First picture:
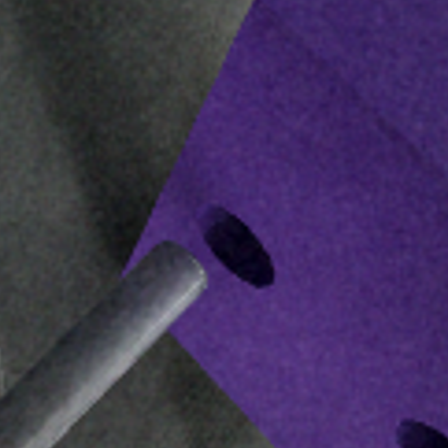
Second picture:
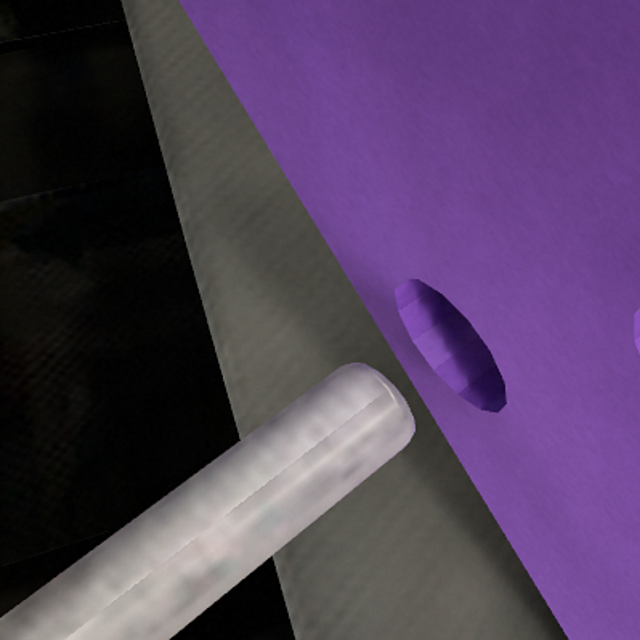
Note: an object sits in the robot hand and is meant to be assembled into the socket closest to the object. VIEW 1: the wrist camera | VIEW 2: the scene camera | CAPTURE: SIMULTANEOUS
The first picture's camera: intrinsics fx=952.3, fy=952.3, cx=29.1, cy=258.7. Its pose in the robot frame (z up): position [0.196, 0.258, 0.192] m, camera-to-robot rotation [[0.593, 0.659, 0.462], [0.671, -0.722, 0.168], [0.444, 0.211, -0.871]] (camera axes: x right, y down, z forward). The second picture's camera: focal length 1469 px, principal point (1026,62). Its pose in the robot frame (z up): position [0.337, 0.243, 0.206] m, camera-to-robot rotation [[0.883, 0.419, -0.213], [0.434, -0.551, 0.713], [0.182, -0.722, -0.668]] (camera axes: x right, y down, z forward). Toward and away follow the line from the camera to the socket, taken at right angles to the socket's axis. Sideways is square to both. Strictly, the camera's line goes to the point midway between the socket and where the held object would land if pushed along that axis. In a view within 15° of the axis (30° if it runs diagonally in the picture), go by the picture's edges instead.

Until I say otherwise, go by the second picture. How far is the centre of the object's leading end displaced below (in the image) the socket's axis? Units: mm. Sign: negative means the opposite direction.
0.3

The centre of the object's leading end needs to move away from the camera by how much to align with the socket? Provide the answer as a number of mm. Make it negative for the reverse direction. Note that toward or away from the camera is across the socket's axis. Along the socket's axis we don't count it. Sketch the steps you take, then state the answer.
The second picture: leading end at (386,396), socket at (450,346)
The first picture: leading end at (186,260), socket at (234,246)
Let g be the gap along the axis, d the offset away from the second picture's camera, and s the offset downward in the second picture
s ≈ 0.3 mm
In the second picture it looks 6.7 mm out along the axis: 0.95 g + 0.33 d = 6.7
In the first picture it looks -2.8 mm across the axis (down is positive): -0.91 d + 0.42 s = -2.8
Solving: g = 5.9 mm, d = 3.2 mm
So: -3.2

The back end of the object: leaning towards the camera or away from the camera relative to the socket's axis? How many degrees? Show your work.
If it were straight, the object would be seen about 74° from end-on
It's seen about 69° from end-on
Its back end leans 74 - 69 = 5° towards the camera, so its leading end points away from the camera
So: 5° towards
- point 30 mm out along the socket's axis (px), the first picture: (73,383)
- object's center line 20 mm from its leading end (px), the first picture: (89,358)
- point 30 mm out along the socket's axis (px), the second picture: (126,582)
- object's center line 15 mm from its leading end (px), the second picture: (235,511)
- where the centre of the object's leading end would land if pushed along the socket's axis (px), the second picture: (442,356)
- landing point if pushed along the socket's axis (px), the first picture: (217,234)
